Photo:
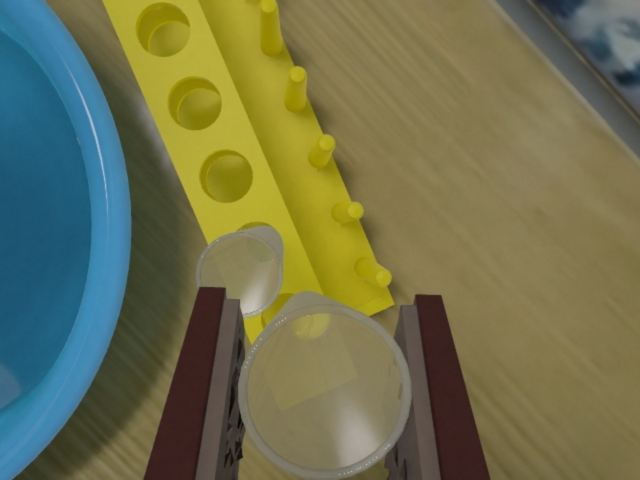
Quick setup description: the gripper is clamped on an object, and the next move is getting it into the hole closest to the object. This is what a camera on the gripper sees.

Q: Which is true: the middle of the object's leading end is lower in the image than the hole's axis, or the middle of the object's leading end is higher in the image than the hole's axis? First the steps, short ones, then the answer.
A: Leading end at (307, 314), hole at (287, 319)
Gap along the axis ≈ 2.6 mm
Pushed straight in, it lands at (307, 313)
Its miss has a component of 5.5 px up in the image
Scale that way ≈ 2.43 px/mm
Offset = 5.5 / 2.43 = 2.3 mm
Answer: higher
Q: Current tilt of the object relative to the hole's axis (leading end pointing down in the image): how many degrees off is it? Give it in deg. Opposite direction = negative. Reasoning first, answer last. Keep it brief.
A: Leading end at (307, 314)
50 mm back along its center line: (309, 321)
If it were straight, that would be at (312, 335)
The difference has a component of 14.2 px up in the image
At about 3.0 px/mm, that's 14.2 / 3.0 = 4.7 mm
Its back end leans asin(4.7 / 50) = 5° that way, so its leading end points down in the image
Answer: 5
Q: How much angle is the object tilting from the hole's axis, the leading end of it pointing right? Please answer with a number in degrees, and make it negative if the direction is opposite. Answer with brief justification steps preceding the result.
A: Leading end at (307, 314)
50 mm back along its center line: (309, 321)
If it were straight, that would be at (312, 335)
The difference has a component of 3.8 px left
At about 3.01 px/mm, that's 3.8 / 3.01 = 1.3 mm
Its back end leans asin(1.3 / 50) = 1° that way, so its leading end points right
Answer: 1
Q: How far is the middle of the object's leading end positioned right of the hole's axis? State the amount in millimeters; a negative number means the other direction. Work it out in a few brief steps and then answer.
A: Leading end at (307, 314), hole at (287, 319)
Gap along the axis ≈ 2.6 mm
Pushed straight in, it lands at (307, 313)
Its miss has a component of 19.7 px right
Scale that way ≈ 2.44 px/mm
Offset = 19.7 / 2.44 = 8.1 mm
Answer: 8.1
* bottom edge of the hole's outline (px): (287, 346)
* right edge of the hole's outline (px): (314, 319)
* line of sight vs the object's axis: 3°
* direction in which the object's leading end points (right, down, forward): [-0.03, 0.07, 1.00]
